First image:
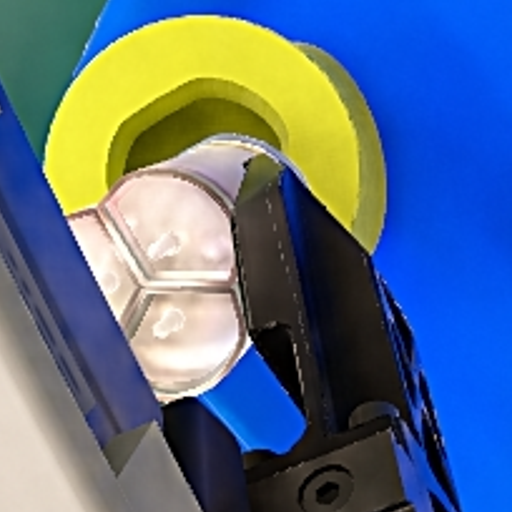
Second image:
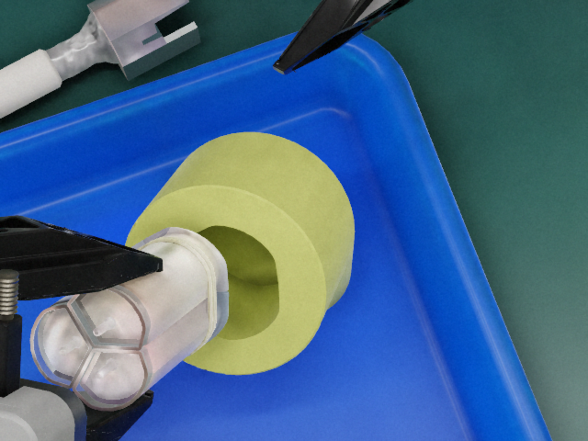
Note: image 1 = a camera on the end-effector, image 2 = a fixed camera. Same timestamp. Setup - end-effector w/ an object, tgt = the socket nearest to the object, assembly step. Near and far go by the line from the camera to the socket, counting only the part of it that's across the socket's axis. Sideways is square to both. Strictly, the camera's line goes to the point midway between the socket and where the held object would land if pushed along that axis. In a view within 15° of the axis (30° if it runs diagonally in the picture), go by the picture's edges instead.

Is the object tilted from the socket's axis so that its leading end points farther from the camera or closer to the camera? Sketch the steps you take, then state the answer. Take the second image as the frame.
If it were straight, the object would be seen about 33° from end-on
It's seen about 24° from end-on
Its back end leans 33 - 24 = 9° closer to the camera, so its leading end points farther from the camera
Answer: farther
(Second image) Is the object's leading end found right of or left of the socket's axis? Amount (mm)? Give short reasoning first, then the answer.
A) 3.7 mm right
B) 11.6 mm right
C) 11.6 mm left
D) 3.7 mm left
Leading end at (173, 288), socket at (222, 283)
Gap along the axis ≈ 8.5 mm
Pushed straight in, it lands at (182, 276)
Its miss has a component of 37.5 px left
Scale that way ≈ 3.24 px/mm
Offset = 37.5 / 3.24 = 11.6 mm
Answer: C
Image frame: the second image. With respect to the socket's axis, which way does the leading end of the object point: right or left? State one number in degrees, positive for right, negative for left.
8
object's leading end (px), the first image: (224, 231)
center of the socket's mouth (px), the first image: (202, 172)
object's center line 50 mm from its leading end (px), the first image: (164, 271)
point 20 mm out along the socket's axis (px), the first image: (199, 167)
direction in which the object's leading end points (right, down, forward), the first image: [0.16, -0.15, 0.98]
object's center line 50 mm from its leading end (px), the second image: (112, 333)
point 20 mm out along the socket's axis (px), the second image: (203, 313)
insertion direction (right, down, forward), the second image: [0.23, -0.41, 0.88]
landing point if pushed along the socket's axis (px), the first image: (225, 231)
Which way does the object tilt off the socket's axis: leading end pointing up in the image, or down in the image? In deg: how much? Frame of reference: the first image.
up, 7 degrees
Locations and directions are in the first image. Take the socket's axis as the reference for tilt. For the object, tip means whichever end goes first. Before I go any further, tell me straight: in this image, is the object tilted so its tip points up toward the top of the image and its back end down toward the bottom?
Yes
